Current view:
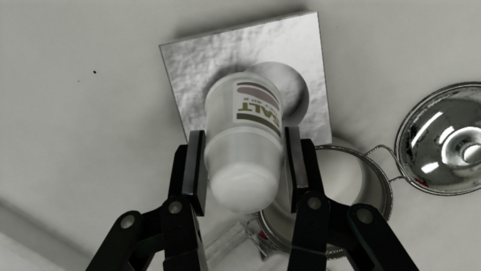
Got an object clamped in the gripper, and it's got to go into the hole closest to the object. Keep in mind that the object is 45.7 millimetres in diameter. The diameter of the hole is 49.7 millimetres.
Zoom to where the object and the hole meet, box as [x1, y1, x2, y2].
[130, 0, 390, 260]
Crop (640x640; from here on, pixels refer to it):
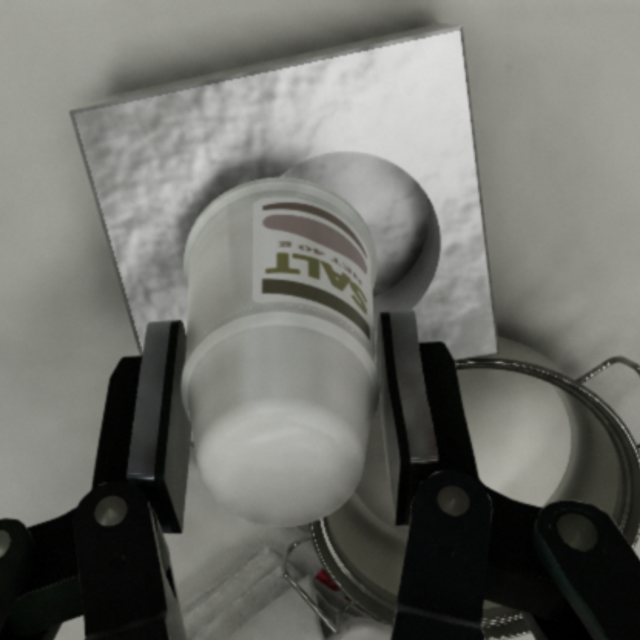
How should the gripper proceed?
Tilt the object's rear end 3° left and 13° closer to the camera, pivoting on its leading end. Shift the object 15.6 mm right. Then guide it straight in.
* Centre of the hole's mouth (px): (344, 248)
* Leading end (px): (280, 265)
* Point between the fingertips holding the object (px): (281, 336)
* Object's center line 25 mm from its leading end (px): (278, 325)
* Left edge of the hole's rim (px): (249, 242)
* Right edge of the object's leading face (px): (375, 269)
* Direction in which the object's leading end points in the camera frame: [0.02, -0.57, 0.82]
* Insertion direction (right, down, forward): [0.07, -0.37, 0.93]
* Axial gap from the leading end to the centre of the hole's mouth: 19.8 mm
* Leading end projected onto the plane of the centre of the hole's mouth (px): (284, 243)
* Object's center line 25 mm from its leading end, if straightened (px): (273, 301)
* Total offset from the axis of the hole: 15.6 mm
